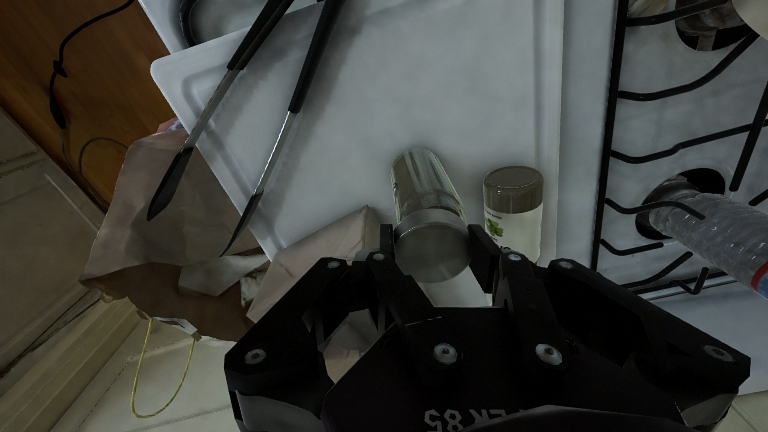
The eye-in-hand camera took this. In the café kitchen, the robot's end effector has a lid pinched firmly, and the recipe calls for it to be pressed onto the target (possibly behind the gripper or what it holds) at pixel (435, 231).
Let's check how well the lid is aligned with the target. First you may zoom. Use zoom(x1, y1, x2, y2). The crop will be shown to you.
zoom(350, 160, 490, 300)
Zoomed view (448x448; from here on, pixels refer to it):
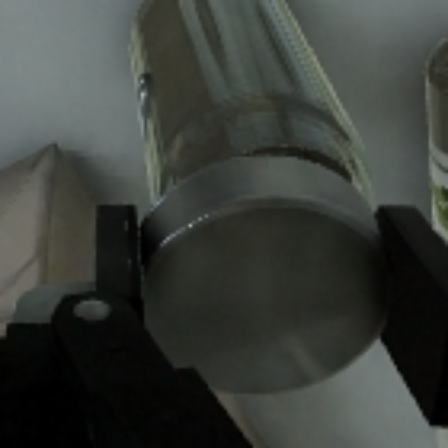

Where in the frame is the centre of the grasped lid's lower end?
[253, 259]

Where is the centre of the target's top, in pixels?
[273, 229]

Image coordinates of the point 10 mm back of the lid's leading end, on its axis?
[262, 295]

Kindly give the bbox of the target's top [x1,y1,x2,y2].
[168, 138, 377, 309]

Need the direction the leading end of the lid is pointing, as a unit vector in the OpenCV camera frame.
[-0.02, -0.55, 0.84]

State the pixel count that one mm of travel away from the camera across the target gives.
4.3

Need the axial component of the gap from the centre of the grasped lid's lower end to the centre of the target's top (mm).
7.2 mm

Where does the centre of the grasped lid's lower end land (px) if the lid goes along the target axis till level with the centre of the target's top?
[247, 236]

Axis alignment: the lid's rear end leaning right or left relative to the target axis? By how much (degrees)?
Left, 1.8 degrees

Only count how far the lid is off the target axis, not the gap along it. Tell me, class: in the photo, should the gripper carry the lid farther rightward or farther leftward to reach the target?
It should carry it farther rightward.

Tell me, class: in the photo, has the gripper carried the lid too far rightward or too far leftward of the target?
It has carried it too far leftward.
